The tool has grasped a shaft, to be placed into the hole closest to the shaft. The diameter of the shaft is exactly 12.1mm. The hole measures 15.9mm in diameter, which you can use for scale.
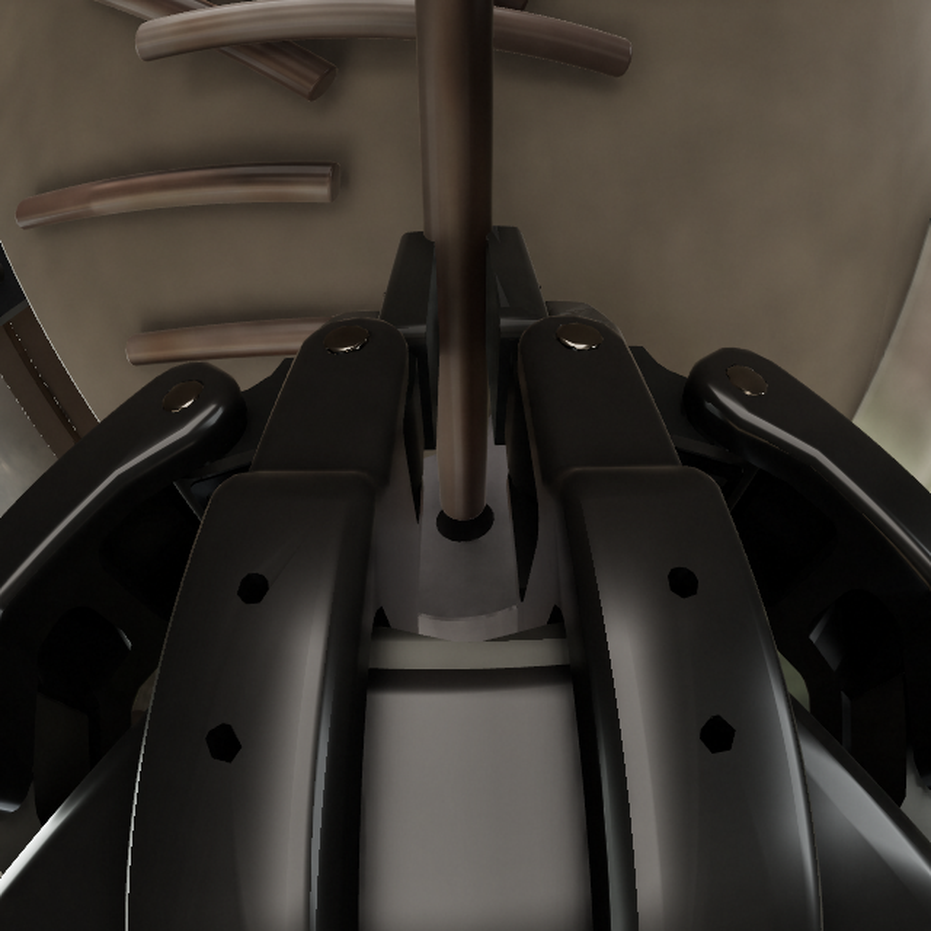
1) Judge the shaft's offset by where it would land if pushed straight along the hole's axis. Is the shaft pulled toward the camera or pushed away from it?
pushed

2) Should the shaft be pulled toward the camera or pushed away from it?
pulled

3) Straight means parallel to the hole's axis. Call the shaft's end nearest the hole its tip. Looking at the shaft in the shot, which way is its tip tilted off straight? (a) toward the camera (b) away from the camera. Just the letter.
b

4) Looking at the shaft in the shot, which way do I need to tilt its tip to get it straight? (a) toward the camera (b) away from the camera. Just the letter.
a

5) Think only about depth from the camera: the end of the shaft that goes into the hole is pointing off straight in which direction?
Away from the camera

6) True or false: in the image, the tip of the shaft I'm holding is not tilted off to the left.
False

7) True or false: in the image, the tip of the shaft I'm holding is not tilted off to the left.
False
